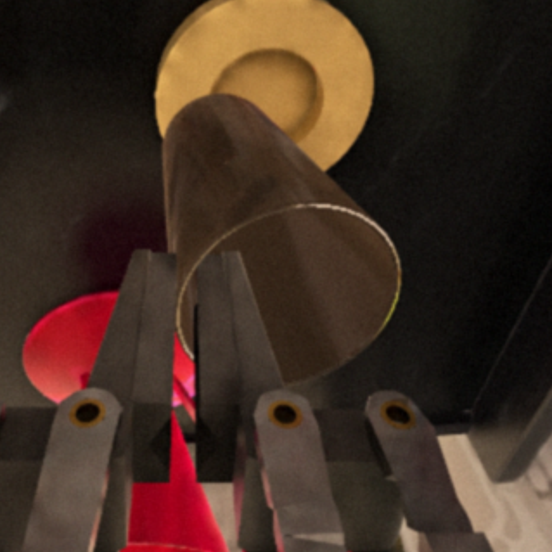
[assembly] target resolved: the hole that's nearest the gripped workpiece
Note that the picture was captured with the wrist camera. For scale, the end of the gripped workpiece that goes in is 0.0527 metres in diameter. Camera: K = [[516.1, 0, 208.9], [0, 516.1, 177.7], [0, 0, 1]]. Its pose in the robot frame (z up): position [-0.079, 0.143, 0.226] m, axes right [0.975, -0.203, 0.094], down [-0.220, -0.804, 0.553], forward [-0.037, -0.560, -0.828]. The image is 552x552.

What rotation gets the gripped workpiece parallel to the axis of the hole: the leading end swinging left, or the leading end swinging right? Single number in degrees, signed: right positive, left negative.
6.0

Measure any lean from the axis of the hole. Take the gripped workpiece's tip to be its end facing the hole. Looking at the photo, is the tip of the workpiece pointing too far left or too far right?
It's pointing too far left.

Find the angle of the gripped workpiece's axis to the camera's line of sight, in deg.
25.8 degrees

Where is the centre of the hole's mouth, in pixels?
(266,105)

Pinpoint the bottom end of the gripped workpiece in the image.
(217,145)

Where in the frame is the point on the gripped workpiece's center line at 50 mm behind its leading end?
(241,197)

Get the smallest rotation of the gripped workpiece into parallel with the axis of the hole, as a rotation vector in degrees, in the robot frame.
[5, -6, 0]

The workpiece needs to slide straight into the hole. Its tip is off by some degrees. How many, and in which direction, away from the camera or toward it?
4.8 degrees, away from the camera.

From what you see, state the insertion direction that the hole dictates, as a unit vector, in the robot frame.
[0.00, 0.00, -1.00]

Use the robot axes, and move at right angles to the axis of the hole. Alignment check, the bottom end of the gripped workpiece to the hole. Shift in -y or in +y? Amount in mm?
+y, 12.0 mm

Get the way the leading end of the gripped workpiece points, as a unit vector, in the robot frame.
[-0.10, -0.09, -0.99]

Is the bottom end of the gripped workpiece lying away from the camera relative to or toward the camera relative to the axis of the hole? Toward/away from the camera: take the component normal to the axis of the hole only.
Away

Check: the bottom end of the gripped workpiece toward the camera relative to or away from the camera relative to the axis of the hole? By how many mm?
Away, 9.6 mm

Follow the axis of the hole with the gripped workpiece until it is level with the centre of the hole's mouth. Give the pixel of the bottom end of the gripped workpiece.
(215,140)

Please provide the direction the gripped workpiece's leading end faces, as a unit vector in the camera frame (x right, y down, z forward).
[-0.17, -0.45, 0.88]

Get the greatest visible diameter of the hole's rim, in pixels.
119 px

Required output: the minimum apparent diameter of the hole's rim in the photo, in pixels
104 px

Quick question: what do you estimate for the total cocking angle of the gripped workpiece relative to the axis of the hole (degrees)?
7.7 degrees
